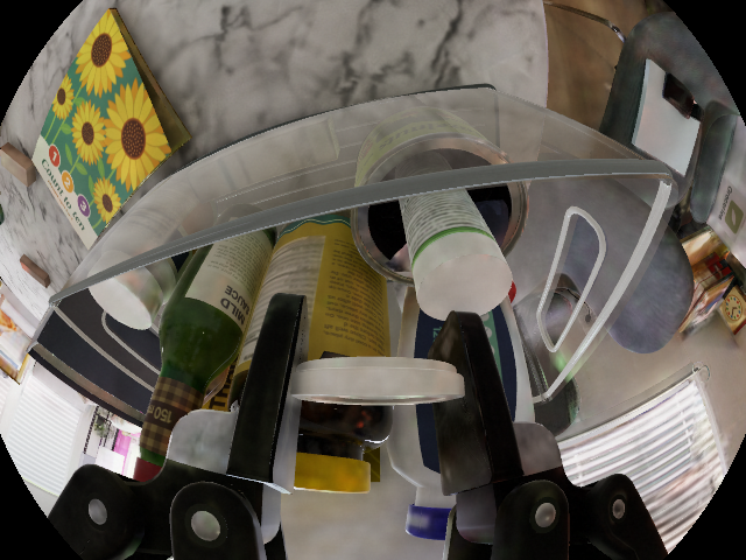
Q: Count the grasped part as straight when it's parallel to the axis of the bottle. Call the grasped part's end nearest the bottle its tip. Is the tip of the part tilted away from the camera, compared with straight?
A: No

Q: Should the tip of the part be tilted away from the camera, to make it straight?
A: Yes

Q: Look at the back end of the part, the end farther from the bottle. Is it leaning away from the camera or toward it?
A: Away

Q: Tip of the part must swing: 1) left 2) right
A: 1

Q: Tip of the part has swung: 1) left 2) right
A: 2

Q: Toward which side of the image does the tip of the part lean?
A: Right

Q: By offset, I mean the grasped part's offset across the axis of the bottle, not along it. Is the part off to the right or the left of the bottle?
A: It's off to the left.

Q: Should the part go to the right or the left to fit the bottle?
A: It should go to the right.

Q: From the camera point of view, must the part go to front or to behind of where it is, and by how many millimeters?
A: To behind, 13 mm

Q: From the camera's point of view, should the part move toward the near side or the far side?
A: Toward the far side.
